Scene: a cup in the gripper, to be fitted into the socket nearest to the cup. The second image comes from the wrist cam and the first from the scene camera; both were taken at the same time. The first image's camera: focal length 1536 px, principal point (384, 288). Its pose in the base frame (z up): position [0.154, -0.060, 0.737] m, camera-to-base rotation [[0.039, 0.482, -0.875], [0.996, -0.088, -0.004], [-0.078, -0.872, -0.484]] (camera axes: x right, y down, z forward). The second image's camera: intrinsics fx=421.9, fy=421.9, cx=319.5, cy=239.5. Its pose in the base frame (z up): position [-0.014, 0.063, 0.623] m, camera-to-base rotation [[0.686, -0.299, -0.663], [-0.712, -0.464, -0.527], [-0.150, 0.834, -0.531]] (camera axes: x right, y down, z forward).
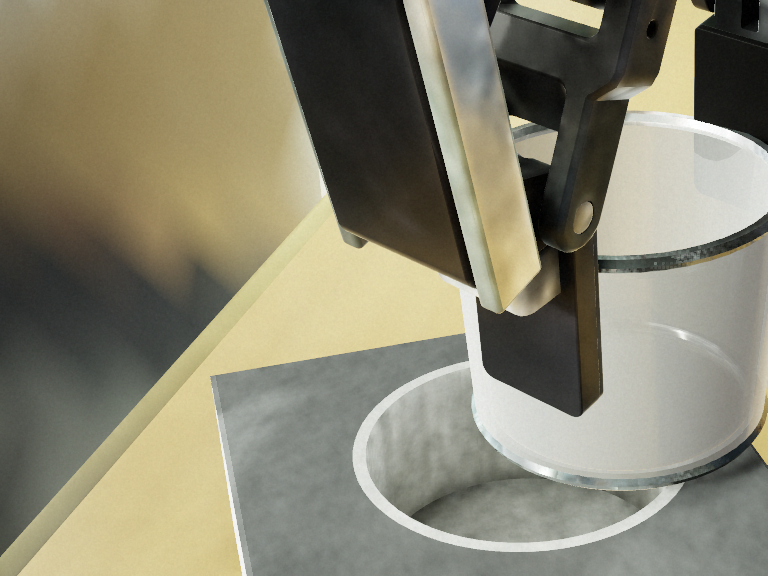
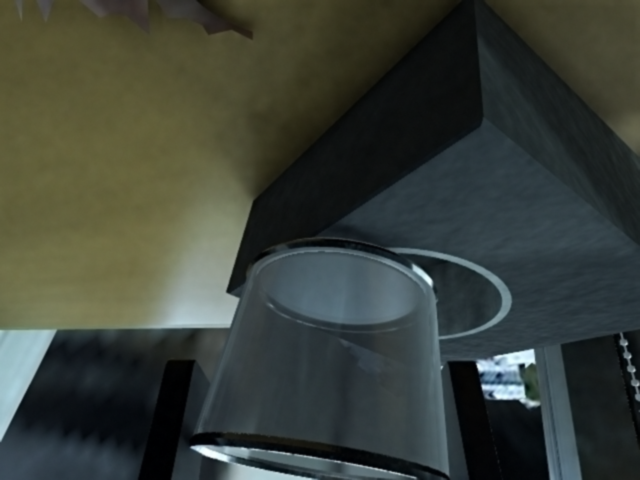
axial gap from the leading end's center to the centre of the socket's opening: 0.9 mm
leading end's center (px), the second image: (340, 284)
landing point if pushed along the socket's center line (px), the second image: (341, 282)
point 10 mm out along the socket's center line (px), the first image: (519, 401)
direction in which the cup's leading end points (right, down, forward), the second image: [0.14, -0.83, 0.54]
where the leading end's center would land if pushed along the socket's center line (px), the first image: (617, 414)
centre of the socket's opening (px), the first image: (521, 443)
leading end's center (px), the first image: (617, 410)
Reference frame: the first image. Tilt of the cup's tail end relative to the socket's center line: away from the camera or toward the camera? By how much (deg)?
toward, 1°
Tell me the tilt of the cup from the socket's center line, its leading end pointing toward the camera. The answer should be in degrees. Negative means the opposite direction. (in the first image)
-1
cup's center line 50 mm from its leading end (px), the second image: (317, 465)
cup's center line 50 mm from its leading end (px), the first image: (616, 184)
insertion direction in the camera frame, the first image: [0.08, 0.87, 0.48]
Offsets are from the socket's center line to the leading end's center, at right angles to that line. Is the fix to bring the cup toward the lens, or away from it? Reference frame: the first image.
Toward the lens, 9.9 mm.
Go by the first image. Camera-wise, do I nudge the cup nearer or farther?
nearer
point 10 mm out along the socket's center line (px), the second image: (398, 331)
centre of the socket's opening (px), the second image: (400, 302)
